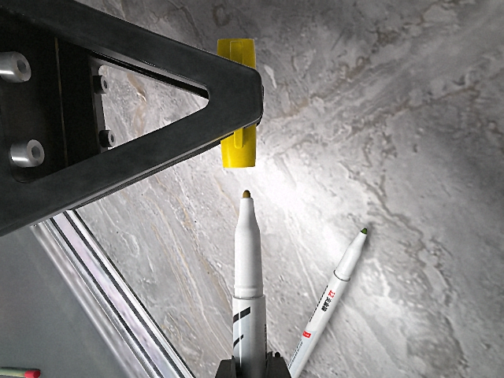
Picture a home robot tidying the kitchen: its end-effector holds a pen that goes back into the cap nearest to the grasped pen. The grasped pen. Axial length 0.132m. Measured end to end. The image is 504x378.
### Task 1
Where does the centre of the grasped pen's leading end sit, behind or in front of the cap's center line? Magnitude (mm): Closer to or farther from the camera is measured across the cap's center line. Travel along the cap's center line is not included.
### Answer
Unclear from this view: somewhere between 22.0 mm in front and 1.0 mm in front. I'd look again from closer, or from another side.
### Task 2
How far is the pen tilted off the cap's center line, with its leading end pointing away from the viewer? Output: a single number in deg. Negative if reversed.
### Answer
15.9
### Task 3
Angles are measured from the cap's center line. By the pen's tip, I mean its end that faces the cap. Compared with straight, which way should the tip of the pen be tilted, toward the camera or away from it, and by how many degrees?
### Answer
Toward the camera, 15.9°
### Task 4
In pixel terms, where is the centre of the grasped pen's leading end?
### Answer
(246, 189)
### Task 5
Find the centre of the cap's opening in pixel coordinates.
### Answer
(239, 166)
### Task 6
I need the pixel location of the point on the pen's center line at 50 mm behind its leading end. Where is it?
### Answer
(250, 357)
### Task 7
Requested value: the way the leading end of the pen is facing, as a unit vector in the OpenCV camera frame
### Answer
[-0.03, -0.99, 0.14]
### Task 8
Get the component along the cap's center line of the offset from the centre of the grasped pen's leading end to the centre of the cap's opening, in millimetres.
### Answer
6.9 mm
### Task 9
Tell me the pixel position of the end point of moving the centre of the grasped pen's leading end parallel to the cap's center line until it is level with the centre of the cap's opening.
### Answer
(246, 167)
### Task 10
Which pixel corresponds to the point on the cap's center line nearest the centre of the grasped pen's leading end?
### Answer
(239, 187)
